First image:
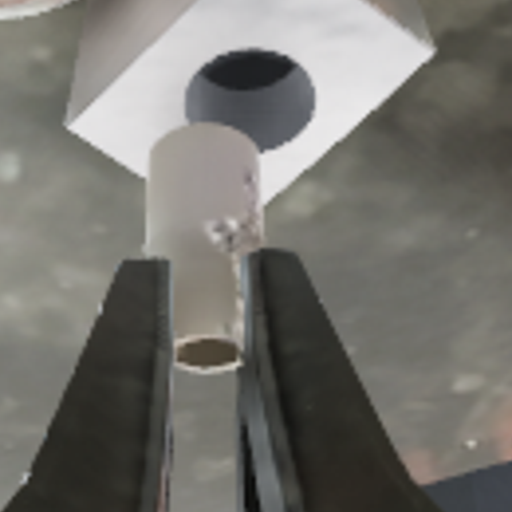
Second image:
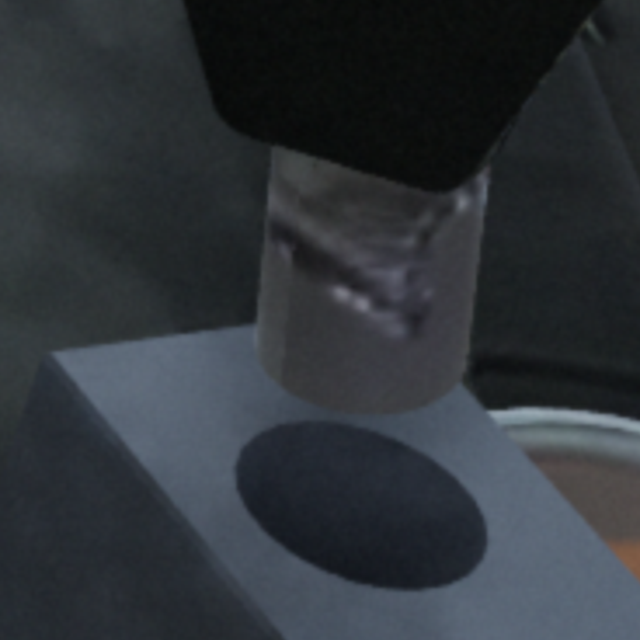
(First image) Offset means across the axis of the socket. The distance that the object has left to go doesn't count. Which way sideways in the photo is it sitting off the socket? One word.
left
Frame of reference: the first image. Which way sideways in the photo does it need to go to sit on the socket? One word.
right
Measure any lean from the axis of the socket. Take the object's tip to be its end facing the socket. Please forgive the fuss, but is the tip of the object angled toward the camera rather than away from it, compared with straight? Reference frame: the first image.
Yes
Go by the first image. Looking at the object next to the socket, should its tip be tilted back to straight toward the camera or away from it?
Its tip should be tilted back away from the camera.
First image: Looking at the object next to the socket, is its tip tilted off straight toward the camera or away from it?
Its tip is tilted off toward the camera.
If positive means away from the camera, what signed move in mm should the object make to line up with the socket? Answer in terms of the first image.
-3.0 mm
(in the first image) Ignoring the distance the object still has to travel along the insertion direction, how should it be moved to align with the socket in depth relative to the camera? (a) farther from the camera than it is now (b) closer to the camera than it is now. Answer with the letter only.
b
